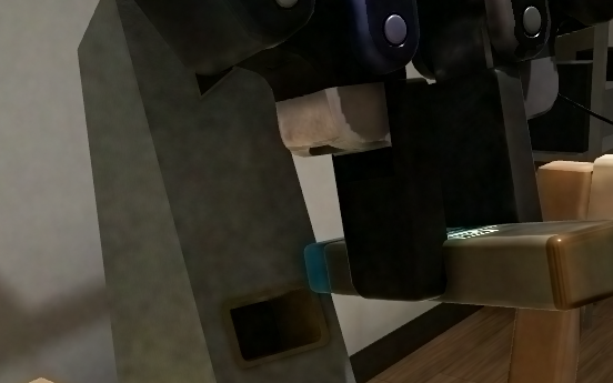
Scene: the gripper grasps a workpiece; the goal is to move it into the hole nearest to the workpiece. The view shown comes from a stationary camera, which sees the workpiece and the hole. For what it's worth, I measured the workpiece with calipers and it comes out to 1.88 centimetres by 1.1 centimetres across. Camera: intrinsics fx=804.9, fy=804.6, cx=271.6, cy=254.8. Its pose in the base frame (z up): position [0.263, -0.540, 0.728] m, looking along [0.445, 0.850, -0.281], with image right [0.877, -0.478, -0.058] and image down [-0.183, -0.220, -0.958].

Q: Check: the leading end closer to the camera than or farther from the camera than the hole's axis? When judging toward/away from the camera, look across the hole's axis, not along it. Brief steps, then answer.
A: Leading end at (338, 261), hole at (276, 323)
Gap along the axis ≈ 15.0 mm
Pushed straight in, it lands at (308, 273)
Its miss has a component of 46.9 px farther from the camera
Scale that way ≈ 3.7 px/mm
Offset = 46.9 / 3.7 = 12.7 mm
So: farther
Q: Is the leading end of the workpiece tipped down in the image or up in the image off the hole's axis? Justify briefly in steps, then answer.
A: Leading end at (338, 261)
50 mm back along its center line: (493, 262)
If it were straight, that would be at (478, 205)
The difference has a component of 58.7 px down in the image
At about 5.82 px/mm, that's 58.7 / 5.82 = 10.1 mm
Its back end leans asin(10.1 / 50) = 12° that way, so its leading end points up in the image
So: up
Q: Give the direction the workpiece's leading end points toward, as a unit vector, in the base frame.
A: [-0.01, 0.97, -0.23]
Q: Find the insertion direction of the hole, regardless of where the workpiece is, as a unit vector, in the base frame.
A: [0.00, 0.91, -0.42]
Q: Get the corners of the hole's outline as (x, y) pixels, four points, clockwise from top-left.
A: (228, 305), (307, 285), (323, 340), (243, 363)
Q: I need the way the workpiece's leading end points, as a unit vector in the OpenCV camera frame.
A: [-0.46, 0.00, 0.89]
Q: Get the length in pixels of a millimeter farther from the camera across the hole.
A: 3.8
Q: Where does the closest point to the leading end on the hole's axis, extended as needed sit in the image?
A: (305, 314)
